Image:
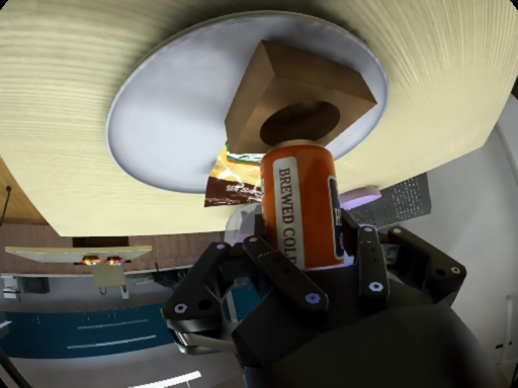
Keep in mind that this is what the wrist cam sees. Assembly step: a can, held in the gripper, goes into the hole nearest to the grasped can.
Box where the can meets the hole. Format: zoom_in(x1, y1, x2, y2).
zoom_in(150, 40, 450, 340)
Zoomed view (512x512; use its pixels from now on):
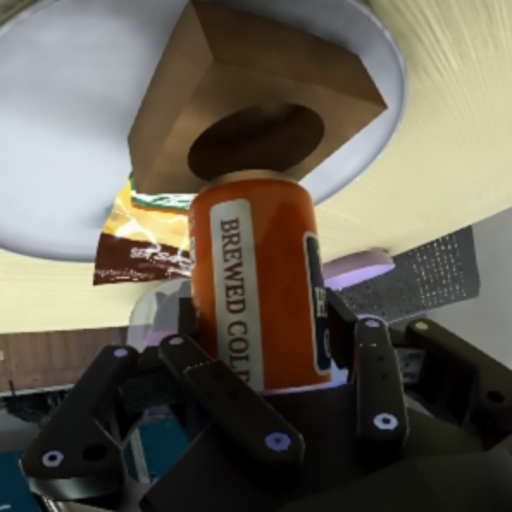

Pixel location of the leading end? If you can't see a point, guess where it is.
x=248, y=191

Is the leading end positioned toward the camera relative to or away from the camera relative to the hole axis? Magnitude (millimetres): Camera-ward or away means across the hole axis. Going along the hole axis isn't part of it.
Away, 26 mm

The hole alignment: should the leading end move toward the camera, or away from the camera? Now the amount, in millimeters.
Toward, 26 mm

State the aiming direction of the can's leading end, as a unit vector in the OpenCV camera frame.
[-0.05, -0.97, 0.23]

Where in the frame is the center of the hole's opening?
x=257, y=148

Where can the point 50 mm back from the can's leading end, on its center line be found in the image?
x=258, y=299

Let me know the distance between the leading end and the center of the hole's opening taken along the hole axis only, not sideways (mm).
6 mm

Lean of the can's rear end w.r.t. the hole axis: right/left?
Left

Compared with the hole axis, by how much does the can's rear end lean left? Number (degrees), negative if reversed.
+9

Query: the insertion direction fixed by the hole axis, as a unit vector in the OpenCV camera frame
[-0.20, -0.94, 0.27]

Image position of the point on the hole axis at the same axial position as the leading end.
x=261, y=160

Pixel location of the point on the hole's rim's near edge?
x=246, y=108

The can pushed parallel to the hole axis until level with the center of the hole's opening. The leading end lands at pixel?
x=245, y=180
